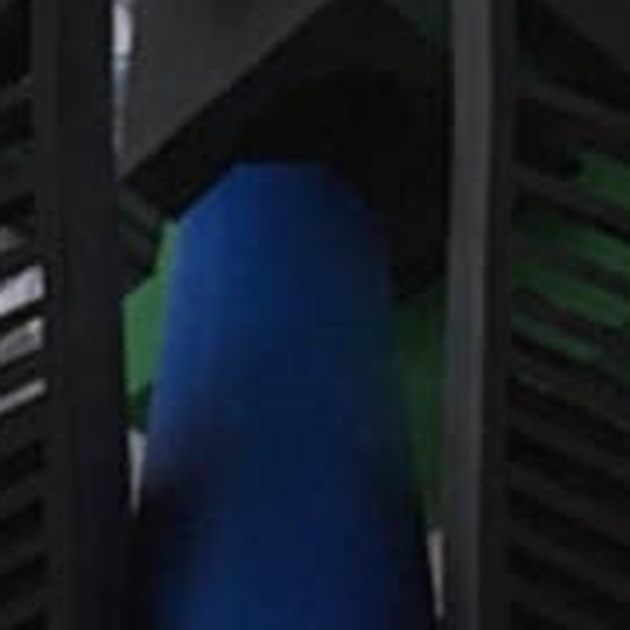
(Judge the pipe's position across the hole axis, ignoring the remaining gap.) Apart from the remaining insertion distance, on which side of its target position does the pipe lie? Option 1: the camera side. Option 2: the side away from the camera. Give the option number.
2

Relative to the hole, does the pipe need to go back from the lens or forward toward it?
Forward toward the lens, 3.9 mm.

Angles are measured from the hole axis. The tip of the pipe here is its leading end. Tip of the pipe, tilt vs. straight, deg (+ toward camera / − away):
-16.2°

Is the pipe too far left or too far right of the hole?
left
